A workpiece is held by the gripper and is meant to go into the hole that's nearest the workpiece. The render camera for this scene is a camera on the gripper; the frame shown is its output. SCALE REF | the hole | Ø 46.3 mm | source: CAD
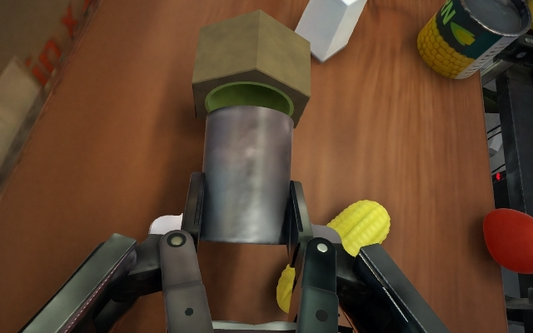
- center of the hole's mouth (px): (249, 108)
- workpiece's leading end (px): (250, 121)
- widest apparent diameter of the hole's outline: 82 px
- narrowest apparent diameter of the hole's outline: 43 px
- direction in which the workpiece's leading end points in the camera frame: [0.05, -0.98, 0.21]
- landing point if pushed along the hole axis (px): (251, 96)
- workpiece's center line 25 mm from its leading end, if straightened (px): (247, 166)
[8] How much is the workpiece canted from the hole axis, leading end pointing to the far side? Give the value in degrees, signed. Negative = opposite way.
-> -10
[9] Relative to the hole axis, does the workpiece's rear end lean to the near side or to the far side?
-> far side
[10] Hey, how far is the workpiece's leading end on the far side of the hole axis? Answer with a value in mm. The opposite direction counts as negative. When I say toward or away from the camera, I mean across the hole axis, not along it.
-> -12.1
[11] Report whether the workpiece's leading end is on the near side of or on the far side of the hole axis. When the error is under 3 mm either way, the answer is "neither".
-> near side
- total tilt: 10 degrees
